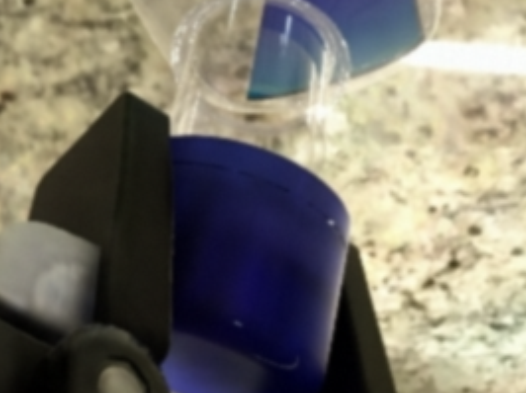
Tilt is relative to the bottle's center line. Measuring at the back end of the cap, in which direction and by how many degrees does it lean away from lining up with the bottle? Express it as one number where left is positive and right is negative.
+5°
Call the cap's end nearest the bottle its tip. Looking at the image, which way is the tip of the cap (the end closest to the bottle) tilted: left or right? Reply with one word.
right
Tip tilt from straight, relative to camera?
17° toward the camera.
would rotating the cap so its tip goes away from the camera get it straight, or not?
yes
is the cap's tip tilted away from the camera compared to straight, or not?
no
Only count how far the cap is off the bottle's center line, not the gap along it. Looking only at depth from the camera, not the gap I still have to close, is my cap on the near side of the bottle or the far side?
It's on the near side.
